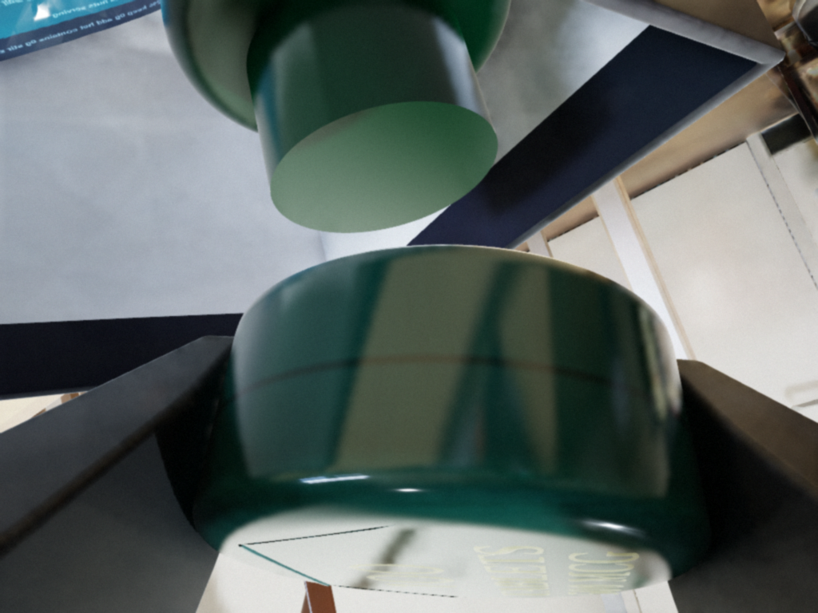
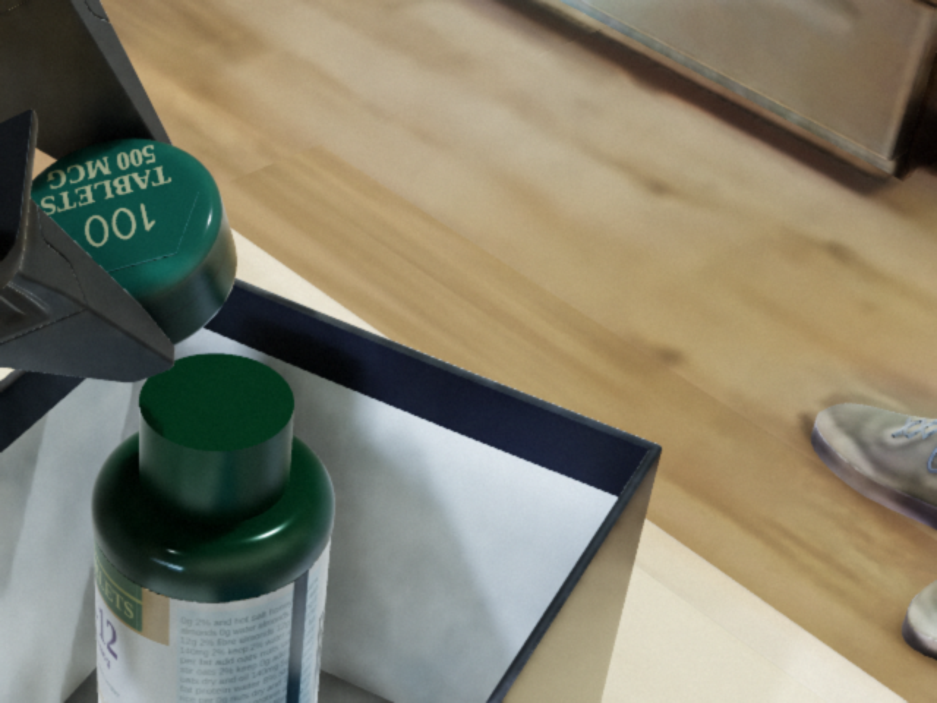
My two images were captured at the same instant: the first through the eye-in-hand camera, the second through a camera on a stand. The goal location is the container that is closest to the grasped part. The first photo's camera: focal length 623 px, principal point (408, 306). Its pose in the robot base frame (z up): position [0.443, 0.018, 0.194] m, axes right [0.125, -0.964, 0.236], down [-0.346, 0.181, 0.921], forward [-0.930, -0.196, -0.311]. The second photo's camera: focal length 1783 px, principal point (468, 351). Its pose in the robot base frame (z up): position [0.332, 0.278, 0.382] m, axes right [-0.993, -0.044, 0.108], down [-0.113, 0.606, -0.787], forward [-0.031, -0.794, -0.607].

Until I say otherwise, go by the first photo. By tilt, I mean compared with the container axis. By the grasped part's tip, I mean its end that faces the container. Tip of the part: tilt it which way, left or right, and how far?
14.9° to the left

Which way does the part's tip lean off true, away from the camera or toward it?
Away

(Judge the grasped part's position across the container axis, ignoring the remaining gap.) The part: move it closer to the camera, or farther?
Farther

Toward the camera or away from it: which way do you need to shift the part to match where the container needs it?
Away
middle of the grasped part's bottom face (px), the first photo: (448, 365)
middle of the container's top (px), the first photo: (386, 177)
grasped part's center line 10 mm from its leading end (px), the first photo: (446, 470)
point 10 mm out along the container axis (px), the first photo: (403, 243)
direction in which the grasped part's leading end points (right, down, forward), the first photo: [0.05, -0.85, 0.52]
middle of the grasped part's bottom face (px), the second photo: (135, 275)
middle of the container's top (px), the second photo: (217, 400)
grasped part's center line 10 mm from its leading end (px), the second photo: (121, 242)
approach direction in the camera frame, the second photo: [-0.11, 0.79, 0.61]
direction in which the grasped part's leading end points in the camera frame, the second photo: [0.09, 0.57, 0.82]
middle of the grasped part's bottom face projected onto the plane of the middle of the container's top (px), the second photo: (135, 399)
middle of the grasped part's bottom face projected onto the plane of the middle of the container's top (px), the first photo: (377, 103)

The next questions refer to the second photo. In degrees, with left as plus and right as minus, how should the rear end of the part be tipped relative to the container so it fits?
-13.1°

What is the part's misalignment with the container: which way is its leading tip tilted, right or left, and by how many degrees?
Right, 13.1 degrees

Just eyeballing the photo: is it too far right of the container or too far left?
It's too far left.
